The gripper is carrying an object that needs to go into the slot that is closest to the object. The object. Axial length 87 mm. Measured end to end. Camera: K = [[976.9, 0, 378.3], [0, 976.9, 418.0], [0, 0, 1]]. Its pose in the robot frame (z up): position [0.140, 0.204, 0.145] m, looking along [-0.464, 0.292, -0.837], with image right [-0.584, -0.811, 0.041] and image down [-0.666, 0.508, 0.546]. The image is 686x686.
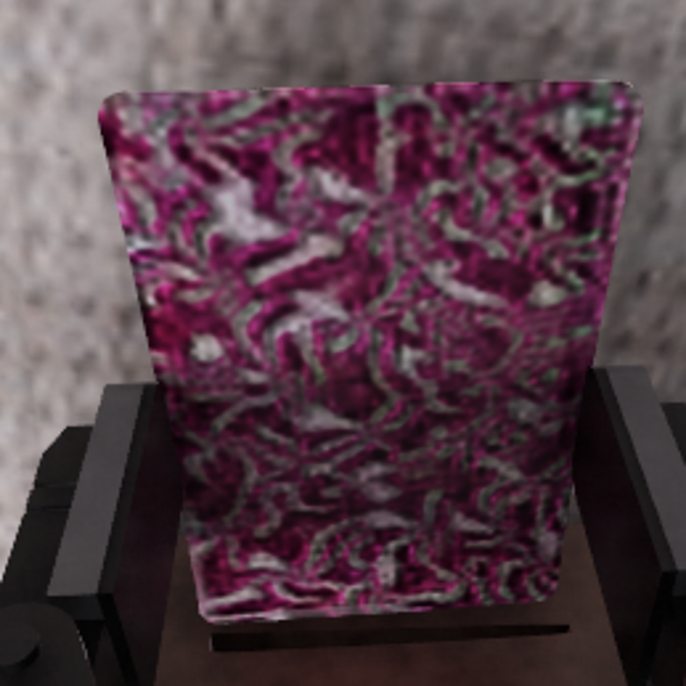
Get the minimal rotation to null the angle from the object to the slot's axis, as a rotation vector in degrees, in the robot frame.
[5, 6, -2]

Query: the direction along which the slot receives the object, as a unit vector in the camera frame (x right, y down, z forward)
[-0.02, 0.84, 0.55]

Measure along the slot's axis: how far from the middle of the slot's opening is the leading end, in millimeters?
5.8 mm

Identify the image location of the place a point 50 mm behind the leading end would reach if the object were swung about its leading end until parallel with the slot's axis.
x=389, y=338

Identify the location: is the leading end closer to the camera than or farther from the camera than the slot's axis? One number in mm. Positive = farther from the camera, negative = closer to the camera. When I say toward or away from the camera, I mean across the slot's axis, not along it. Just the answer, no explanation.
-0.1

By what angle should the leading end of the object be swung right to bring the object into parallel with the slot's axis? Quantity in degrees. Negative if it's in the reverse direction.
-1.7

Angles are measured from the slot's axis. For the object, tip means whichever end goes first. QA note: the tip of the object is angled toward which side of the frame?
Right

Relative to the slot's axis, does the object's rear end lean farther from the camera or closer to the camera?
Closer

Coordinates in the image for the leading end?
x=380, y=612

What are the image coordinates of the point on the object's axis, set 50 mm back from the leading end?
x=375, y=369

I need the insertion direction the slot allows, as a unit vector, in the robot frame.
[-0.80, 0.60, 0.00]

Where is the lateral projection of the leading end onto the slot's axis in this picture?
x=394, y=612

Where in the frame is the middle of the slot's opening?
x=393, y=637

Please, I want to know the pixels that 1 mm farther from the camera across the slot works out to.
4.5

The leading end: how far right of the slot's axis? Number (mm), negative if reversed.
-2.3

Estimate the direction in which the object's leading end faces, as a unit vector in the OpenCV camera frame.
[0.01, 0.75, 0.66]

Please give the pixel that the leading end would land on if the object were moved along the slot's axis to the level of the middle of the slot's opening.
x=379, y=638
